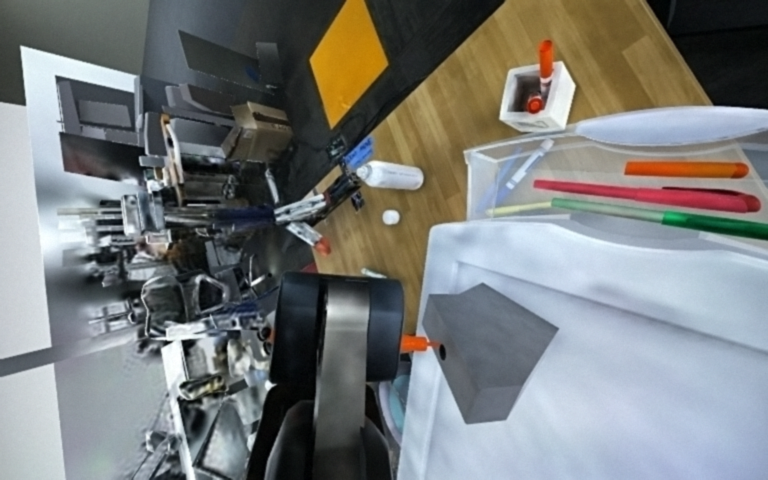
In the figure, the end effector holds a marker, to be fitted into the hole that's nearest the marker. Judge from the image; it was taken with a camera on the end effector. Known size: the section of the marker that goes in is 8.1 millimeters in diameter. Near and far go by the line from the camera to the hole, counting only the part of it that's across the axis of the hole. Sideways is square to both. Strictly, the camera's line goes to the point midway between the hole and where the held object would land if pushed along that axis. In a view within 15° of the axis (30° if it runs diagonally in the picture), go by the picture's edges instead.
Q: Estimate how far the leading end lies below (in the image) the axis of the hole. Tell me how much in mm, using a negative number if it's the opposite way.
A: -4.2
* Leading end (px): (439, 344)
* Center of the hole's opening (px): (442, 352)
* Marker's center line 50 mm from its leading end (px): (358, 340)
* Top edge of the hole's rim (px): (441, 344)
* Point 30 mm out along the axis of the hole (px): (394, 354)
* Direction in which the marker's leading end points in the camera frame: [0.98, 0.12, 0.17]
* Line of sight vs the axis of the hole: 66°
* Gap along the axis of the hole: 1.2 mm
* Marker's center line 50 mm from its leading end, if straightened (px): (358, 348)
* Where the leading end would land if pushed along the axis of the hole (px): (441, 344)
